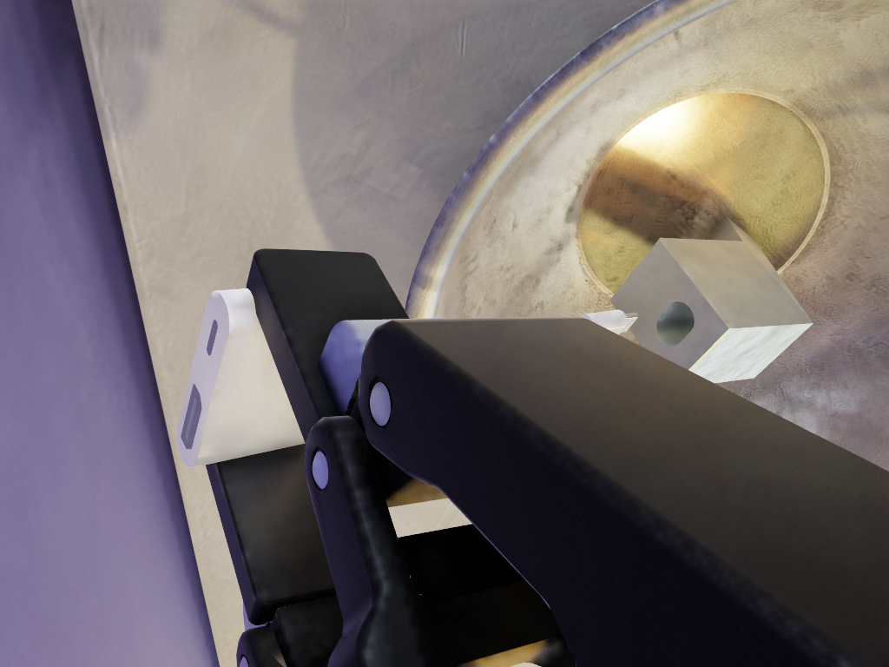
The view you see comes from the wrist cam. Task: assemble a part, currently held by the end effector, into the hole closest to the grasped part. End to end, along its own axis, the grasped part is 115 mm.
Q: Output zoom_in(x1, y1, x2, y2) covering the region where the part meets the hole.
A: zoom_in(600, 240, 760, 400)
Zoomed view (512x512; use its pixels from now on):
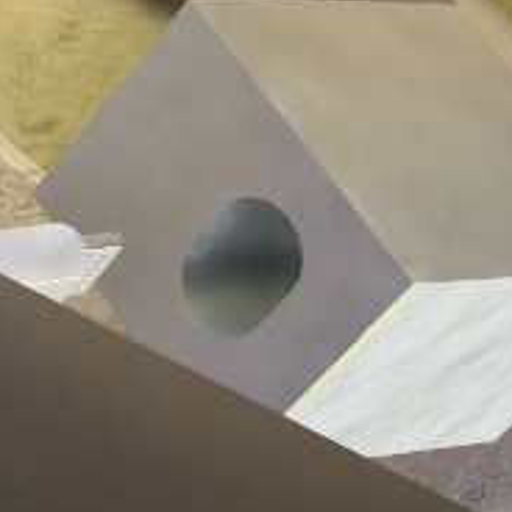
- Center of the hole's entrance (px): (240, 267)
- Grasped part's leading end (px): (102, 262)
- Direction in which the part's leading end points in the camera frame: [0.77, -0.10, 0.63]
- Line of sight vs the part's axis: 38°
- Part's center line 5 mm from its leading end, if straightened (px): (60, 264)
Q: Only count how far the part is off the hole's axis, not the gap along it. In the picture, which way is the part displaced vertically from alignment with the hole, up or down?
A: Up
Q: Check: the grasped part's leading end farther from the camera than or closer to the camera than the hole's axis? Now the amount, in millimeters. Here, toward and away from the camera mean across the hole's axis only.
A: 3.4 mm closer
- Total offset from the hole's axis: 3.6 mm
